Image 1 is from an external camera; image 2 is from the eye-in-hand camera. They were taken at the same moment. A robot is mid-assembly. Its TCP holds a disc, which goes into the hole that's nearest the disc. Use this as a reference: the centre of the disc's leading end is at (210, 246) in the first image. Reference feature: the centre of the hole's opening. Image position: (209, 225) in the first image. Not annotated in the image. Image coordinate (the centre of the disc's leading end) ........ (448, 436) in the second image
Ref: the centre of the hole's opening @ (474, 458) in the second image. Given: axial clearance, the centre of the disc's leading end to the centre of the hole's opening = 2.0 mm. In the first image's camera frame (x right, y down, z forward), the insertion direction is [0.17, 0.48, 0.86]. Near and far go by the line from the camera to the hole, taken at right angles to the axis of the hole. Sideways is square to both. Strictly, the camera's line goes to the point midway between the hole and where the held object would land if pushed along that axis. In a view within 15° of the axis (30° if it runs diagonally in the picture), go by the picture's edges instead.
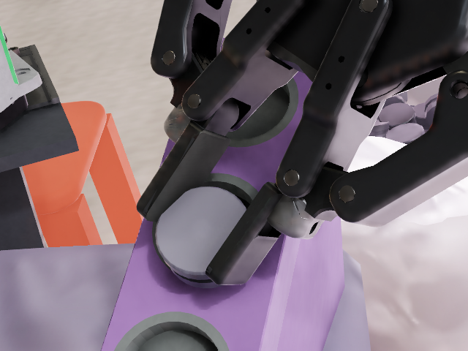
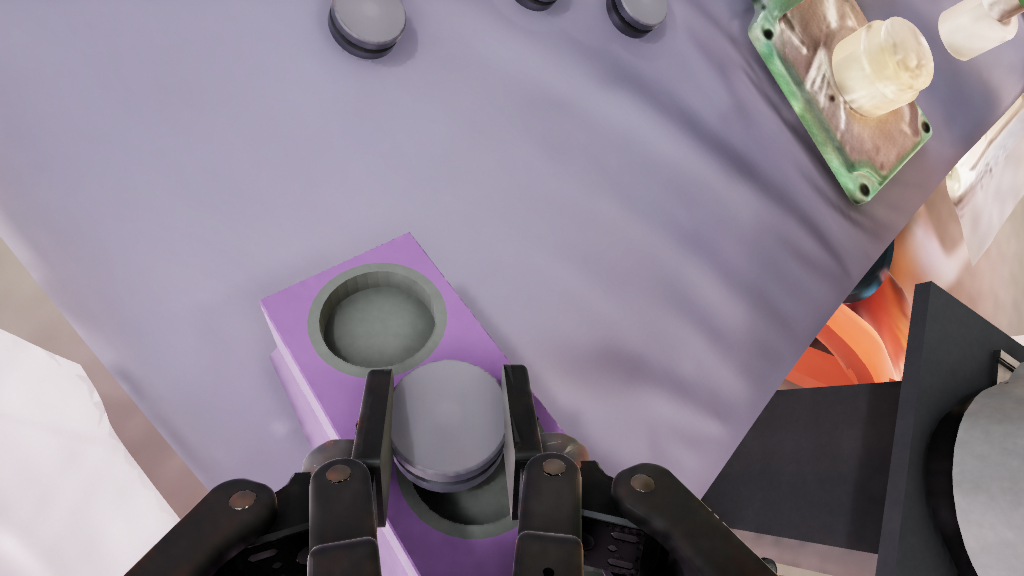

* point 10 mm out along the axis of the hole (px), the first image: (204, 213)
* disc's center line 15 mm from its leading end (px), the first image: (202, 229)
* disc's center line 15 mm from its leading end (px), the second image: (448, 414)
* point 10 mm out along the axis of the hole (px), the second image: (475, 445)
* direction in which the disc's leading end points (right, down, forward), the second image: [-0.07, 0.58, 0.81]
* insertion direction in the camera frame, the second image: [-0.08, 0.58, 0.81]
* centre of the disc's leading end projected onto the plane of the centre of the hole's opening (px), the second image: (448, 439)
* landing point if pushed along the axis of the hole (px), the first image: (211, 248)

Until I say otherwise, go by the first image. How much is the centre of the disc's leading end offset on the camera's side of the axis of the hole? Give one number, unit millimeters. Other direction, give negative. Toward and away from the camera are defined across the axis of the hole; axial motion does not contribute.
+9

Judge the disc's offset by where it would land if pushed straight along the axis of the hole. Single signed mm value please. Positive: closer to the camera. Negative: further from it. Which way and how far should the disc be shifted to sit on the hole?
-9

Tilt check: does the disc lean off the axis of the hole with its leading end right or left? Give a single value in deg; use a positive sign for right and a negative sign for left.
0

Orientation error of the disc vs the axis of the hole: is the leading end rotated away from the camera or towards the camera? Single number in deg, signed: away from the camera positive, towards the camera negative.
+1

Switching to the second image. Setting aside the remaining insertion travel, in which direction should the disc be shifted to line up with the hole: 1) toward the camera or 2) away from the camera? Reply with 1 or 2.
1

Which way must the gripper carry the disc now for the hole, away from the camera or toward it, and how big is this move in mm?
Toward the camera, 6 mm.

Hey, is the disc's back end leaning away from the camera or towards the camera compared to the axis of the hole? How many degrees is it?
0°
